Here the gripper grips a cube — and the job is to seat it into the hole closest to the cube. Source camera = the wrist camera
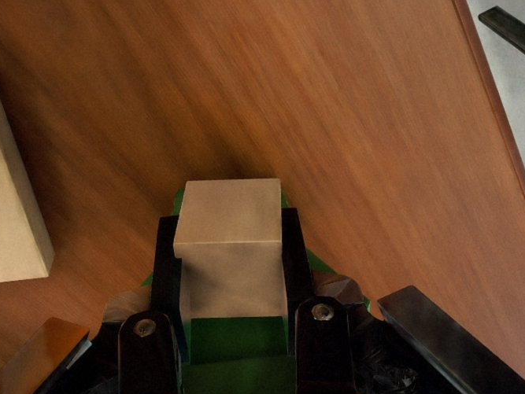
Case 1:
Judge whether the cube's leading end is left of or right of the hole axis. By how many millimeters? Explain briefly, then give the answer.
Leading end at [237, 281], hole at [237, 314]
Gap along the axis ≈ 10.4 mm
Pushed straight in, it lands at [239, 304]
Its miss has a component of 2.9 px right
Scale that way ≈ 3.19 px/mm
Offset = 2.9 / 3.19 = 0.9 mm
So: 0.9 mm right

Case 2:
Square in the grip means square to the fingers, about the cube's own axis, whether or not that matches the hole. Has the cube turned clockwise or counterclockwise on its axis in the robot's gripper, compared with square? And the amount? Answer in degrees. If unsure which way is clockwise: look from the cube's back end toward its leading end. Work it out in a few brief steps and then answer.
Across its leading end, its midline runs from [191, 282] to [283, 280]
Square in the fingers, that would run from [191, 285] to [282, 277]
So it's rolled about 5° clockwise
So: 5 degrees clockwise

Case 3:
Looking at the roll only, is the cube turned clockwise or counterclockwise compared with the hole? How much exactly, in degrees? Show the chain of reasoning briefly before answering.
Across its leading end, its midline runs from [191, 282] to [283, 280]
Matched to the hole, that would run from [191, 286] to [282, 277]
So it's rolled about 6° clockwise
So: 6 degrees clockwise

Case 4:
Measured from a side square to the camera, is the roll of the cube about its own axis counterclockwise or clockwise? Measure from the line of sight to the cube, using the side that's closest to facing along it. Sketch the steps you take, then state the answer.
Across its leading end, its midline runs from [191, 282] to [283, 280]
Square to the camera, that would run from [191, 286] to [282, 276]
So it's rolled about 7° clockwise
So: Clockwise

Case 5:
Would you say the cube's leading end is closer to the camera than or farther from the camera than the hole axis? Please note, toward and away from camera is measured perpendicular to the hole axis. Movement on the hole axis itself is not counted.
Farther

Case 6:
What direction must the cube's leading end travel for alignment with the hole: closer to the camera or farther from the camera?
Closer

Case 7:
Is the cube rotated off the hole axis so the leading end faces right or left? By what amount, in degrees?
1 degree left

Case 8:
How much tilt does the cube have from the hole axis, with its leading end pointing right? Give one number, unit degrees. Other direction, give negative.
-1
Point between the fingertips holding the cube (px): [230, 235]
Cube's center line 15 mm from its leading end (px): [233, 244]
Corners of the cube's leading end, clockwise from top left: [196, 250], [282, 248], [283, 317], [185, 319]
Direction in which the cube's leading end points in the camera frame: [0.04, 0.83, 0.56]
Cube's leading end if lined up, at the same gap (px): [235, 291]
